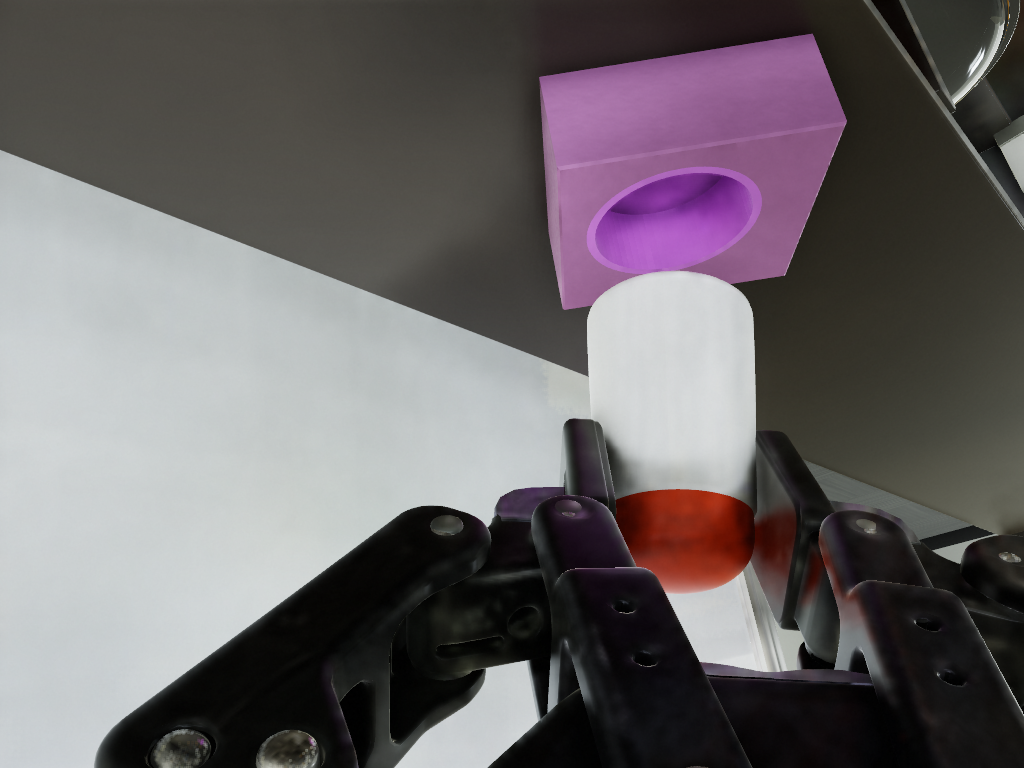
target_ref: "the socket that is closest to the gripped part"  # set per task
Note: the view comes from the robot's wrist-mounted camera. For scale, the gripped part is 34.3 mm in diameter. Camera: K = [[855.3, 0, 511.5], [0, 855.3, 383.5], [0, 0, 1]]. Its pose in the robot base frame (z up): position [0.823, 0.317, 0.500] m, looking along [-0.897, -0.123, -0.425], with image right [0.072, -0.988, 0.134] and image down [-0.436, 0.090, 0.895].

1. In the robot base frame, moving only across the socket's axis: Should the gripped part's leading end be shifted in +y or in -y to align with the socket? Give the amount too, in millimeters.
-y, 5 mm

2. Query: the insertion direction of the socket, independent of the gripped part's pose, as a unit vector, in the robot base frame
[0.00, 0.00, -1.00]

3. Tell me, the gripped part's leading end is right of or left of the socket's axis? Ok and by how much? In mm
Left, 6 mm

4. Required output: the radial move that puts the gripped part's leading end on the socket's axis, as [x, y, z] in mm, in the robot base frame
[1.7, -5.5, 0.0]

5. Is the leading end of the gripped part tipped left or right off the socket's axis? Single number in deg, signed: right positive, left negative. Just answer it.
9.5

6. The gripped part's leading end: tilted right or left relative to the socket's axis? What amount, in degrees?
Right, 9.5°

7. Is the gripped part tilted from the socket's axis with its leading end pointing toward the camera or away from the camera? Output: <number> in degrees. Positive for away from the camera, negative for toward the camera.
6.7

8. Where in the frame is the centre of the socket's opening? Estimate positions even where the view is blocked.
[673, 225]

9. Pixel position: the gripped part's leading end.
[668, 314]

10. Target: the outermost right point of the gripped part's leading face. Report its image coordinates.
[750, 304]

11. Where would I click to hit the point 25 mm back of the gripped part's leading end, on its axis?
[672, 419]

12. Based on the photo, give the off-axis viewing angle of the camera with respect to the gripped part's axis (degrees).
56.4°

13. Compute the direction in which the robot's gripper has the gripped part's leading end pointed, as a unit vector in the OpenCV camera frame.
[0.06, -0.87, 0.48]

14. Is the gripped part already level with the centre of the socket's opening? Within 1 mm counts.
No

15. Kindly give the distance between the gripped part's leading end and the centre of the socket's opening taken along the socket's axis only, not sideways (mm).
22 mm

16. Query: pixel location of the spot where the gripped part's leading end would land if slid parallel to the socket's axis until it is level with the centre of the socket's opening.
[647, 231]

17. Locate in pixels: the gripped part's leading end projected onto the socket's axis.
[695, 308]
